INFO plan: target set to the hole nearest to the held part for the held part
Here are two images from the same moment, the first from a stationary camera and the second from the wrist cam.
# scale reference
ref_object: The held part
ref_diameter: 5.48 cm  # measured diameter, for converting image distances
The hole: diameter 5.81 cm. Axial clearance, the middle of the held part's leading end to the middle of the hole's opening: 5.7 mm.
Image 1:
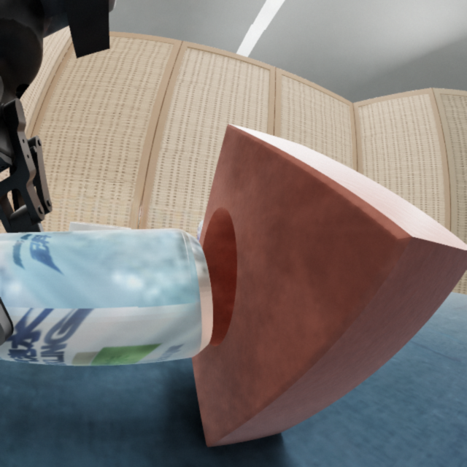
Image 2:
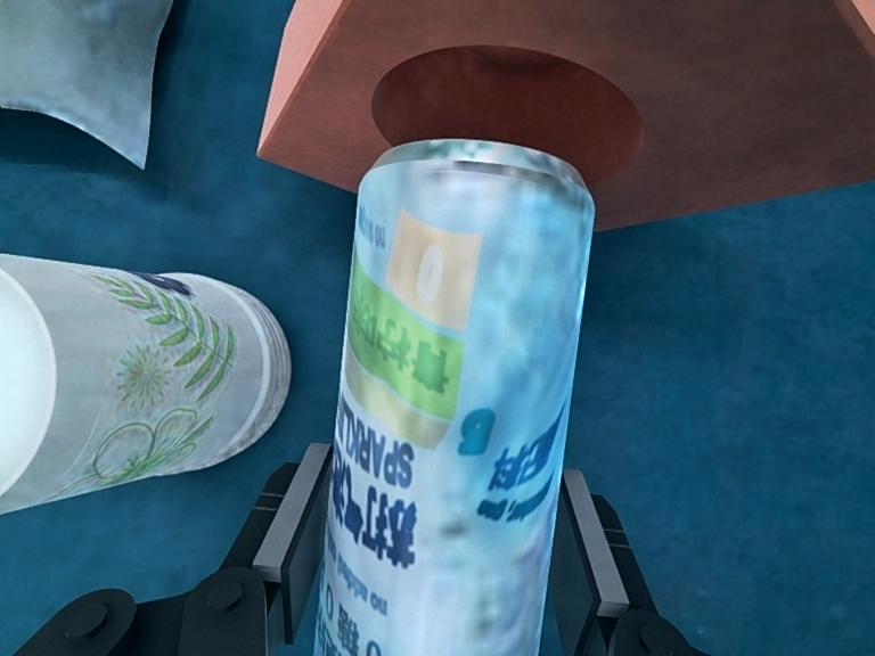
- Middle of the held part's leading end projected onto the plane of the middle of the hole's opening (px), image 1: [209, 292]
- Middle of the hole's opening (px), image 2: [501, 139]
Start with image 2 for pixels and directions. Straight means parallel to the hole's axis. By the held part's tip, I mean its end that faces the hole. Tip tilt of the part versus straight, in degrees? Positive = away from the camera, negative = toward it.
-7.6°
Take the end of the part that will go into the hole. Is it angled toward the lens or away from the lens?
Toward the lens
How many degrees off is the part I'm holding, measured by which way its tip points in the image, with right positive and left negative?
-4.0°
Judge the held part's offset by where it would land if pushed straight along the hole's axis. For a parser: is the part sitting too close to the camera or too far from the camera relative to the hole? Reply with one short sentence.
It is too far from the camera.
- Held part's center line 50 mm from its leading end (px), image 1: [80, 298]
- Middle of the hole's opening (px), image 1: [212, 276]
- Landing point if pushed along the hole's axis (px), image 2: [482, 153]
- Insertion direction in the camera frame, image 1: [0.94, 0.11, 0.32]
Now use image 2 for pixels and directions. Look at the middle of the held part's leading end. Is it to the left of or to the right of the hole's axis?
Left
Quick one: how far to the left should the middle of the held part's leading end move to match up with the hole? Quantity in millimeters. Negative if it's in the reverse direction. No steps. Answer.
-3.7
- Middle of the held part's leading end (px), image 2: [478, 175]
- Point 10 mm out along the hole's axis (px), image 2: [493, 182]
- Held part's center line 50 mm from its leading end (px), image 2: [454, 382]
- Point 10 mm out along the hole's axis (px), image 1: [189, 274]
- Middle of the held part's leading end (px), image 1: [196, 291]
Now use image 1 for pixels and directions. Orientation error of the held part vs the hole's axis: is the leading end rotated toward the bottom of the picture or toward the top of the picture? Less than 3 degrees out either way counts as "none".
Up
